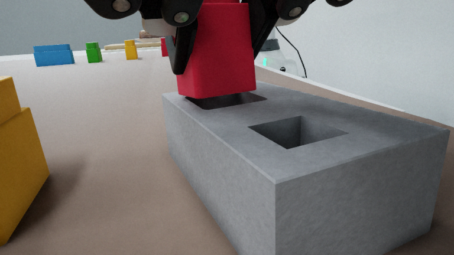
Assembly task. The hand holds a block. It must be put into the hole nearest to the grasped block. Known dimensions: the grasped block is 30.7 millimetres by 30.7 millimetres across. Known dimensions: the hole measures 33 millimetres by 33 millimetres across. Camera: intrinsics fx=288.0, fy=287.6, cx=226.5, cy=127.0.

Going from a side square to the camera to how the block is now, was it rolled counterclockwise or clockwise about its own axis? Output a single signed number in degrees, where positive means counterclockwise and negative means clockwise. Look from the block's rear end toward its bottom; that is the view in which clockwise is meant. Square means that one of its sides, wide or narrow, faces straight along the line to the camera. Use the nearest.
23

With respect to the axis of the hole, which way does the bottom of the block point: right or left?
Right

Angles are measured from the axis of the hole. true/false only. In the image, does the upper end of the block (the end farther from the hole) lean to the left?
true

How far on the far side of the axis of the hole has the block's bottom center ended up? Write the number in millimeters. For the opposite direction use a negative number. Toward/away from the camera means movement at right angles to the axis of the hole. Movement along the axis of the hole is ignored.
-1.0
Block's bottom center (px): [215, 92]
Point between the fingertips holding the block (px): [209, 55]
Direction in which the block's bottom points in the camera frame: [0.09, 0.97, 0.23]
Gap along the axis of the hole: 3.4 mm
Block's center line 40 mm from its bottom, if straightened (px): [209, 4]
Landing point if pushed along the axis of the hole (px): [216, 98]
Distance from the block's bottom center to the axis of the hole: 4.1 mm
